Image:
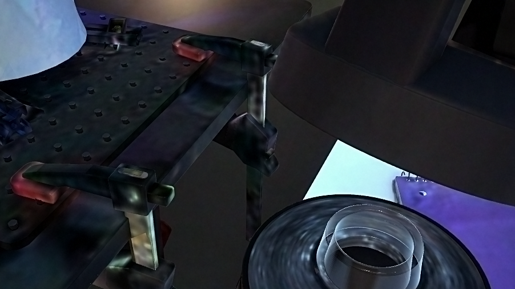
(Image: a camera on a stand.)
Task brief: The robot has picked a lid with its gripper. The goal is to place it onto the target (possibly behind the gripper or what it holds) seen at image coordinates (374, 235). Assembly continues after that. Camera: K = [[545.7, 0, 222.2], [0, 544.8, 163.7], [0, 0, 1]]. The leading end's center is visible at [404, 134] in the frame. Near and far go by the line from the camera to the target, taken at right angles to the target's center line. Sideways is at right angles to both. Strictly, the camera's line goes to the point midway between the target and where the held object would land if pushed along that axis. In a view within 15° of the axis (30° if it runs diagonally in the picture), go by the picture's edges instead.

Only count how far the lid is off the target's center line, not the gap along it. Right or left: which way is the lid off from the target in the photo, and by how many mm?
Right, 1.1 mm
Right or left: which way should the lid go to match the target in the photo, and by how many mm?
Left, 1.1 mm
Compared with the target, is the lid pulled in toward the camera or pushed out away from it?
Pushed out
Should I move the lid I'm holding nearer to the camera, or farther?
I should move it nearer.
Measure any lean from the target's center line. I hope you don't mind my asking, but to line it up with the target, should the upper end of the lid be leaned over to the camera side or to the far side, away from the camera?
Camera side
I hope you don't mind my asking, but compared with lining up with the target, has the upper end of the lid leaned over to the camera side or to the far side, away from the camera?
Far side
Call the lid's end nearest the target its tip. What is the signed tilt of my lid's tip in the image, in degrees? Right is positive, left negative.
-11°
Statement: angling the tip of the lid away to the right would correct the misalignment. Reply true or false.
true
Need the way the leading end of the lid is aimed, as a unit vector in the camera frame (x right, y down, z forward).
[-0.32, 0.89, 0.33]
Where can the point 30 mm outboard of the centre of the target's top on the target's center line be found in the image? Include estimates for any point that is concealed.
[394, 154]
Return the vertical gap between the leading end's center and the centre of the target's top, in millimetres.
34.2
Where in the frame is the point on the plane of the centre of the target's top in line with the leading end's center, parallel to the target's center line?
[380, 228]
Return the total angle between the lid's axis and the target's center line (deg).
26
